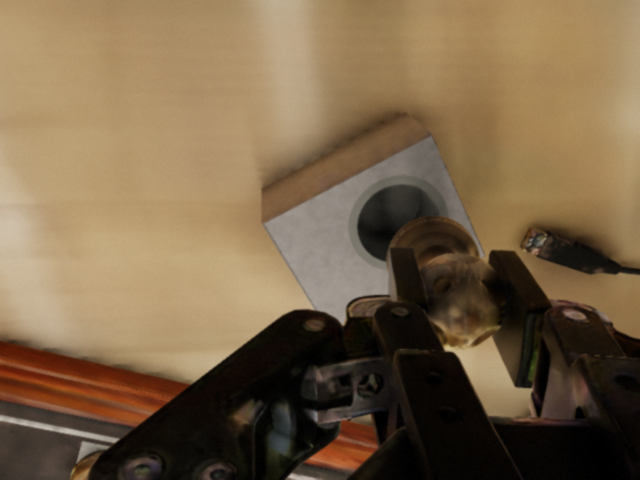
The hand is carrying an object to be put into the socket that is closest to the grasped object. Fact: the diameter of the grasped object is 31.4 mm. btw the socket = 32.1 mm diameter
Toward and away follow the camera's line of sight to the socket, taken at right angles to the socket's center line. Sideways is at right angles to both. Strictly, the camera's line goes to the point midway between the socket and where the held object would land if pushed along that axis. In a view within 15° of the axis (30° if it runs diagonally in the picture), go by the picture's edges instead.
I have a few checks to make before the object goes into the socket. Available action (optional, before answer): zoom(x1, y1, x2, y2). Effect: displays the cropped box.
zoom(270, 130, 610, 470)
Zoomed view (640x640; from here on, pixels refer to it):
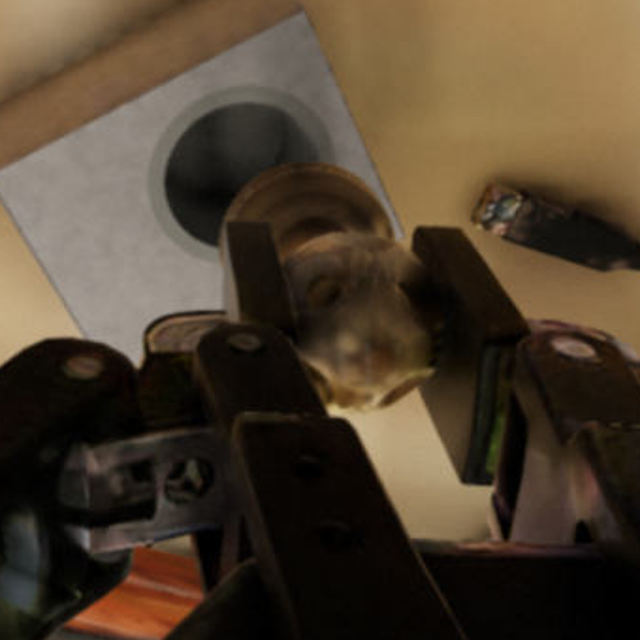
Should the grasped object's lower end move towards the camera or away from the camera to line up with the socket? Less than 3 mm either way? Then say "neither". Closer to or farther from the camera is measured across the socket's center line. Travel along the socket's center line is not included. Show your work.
Leading end at (304, 245), socket at (242, 178)
Gap along the axis ≈ 25.5 mm
Pushed straight in, it lands at (270, 192)
Its miss has a component of 27.3 px away from the camera
Scale that way ≈ 4.41 px/mm
Offset = 27.3 / 4.41 = 6.2 mm
Answer: Towards
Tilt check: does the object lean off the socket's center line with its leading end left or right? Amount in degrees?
Right, 1°
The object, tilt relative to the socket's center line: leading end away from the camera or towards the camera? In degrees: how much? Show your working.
If it were straight, the object would be seen about 30° from end-on
It's seen about 17° from end-on
Its back end leans 30 - 17 = 13° towards the camera, so its leading end points away from the camera
Answer: Away, 13°
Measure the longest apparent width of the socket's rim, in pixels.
159 px
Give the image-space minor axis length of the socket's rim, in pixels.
142 px
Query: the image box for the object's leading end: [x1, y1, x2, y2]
[218, 160, 390, 327]
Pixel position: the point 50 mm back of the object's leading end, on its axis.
(357, 333)
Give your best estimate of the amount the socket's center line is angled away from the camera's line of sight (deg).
25°
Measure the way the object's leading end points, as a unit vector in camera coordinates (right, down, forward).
[0.04, -0.21, 0.98]
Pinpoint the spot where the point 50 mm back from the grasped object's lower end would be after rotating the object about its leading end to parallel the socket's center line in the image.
(399, 394)
